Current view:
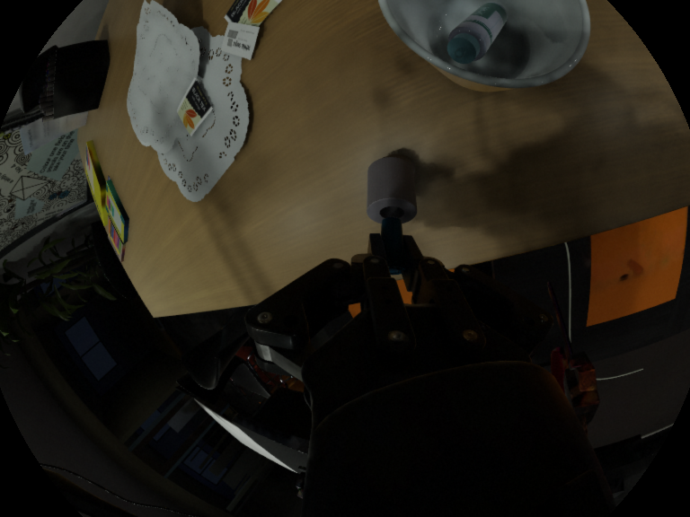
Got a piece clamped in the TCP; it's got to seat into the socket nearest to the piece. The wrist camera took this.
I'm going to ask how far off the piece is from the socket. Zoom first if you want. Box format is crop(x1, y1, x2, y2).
crop(330, 170, 430, 270)
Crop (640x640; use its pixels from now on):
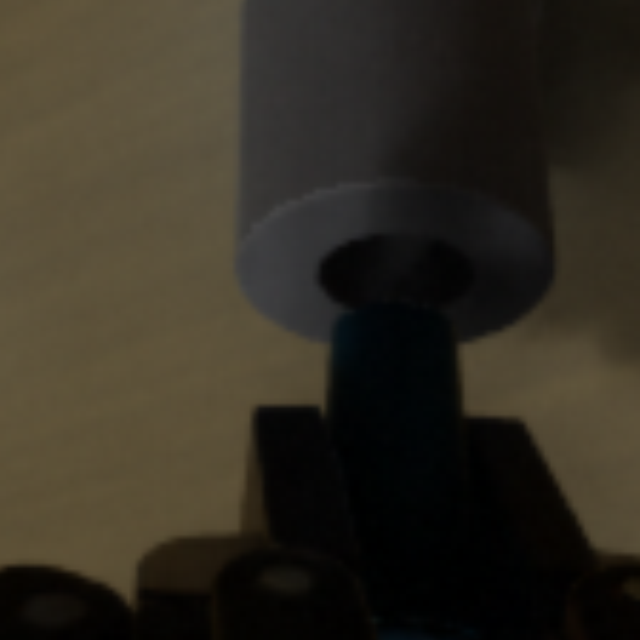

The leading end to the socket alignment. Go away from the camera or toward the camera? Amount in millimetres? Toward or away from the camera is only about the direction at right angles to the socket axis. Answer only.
toward, 2.0 mm

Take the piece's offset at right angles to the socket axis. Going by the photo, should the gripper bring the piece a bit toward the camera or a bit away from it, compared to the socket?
A bit toward the camera, 2.0 mm.

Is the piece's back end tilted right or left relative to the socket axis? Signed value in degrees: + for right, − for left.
-0.5

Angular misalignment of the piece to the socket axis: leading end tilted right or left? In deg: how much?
right, 0.5°

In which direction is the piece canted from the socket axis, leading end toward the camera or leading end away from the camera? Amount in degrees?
toward, 1.2°

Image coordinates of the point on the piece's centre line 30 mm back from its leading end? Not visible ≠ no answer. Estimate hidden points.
(394, 595)

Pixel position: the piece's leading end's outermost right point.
(458, 330)

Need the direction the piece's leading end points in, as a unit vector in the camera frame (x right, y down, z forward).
[0.07, -0.94, 0.34]

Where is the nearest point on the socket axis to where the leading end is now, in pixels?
(396, 321)

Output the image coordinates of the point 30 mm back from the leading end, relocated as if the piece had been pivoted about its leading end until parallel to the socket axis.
(396, 592)

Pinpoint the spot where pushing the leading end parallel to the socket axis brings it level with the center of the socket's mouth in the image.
(392, 285)
